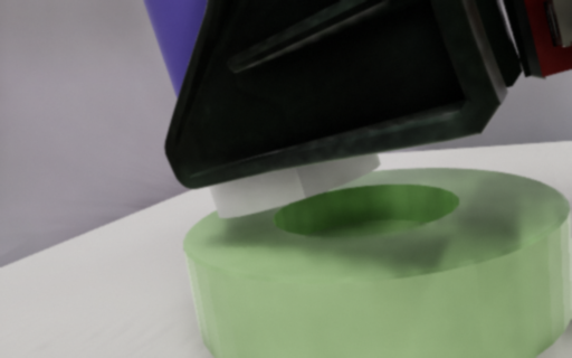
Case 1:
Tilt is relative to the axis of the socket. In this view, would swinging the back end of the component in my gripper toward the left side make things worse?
Yes
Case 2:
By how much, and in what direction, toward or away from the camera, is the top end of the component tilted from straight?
5° away from the camera
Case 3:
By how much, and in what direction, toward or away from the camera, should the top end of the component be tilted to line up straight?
5° toward the camera
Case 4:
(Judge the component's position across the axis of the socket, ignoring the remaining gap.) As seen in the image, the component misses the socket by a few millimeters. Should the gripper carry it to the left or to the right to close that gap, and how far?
To the right, 18 mm
